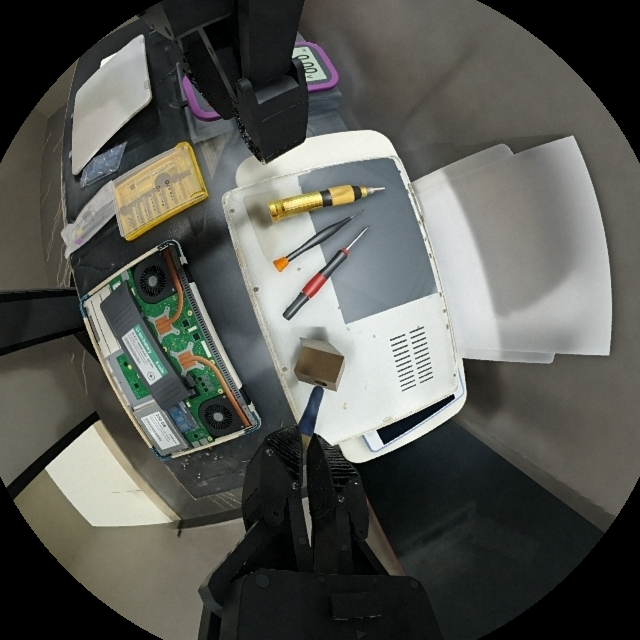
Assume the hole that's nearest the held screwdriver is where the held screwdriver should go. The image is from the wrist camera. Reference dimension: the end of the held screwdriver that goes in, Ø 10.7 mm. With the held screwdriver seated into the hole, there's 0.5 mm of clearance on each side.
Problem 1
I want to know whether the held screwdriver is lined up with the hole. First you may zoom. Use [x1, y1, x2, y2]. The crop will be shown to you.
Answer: [280, 340, 380, 440]
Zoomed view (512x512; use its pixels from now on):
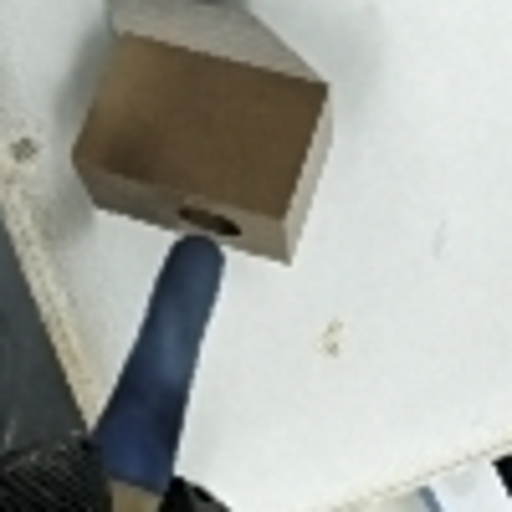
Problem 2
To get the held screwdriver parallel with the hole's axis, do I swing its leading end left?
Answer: No
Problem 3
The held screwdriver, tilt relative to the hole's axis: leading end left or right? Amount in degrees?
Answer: 2° left
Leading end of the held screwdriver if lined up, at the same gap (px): [198, 251]
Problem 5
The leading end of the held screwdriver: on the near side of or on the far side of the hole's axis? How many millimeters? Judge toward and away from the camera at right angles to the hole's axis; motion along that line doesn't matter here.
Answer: Hard to tell from this view: somewhere between 16.0 mm to the near side and 2.0 mm to the near side. I'd look again from closer, or from another side.
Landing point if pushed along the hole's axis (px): [213, 209]
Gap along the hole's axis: 5.7 mm
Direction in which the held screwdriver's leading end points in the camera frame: [0.29, -0.76, 0.59]
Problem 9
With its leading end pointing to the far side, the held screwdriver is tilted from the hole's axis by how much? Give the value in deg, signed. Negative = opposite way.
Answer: 5
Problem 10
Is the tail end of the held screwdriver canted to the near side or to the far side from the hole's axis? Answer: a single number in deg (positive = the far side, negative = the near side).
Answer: -5
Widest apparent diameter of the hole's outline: 68 px
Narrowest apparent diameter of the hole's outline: 19 px
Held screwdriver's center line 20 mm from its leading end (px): [166, 348]
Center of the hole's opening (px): [209, 222]
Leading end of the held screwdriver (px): [202, 239]
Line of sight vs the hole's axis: 73°
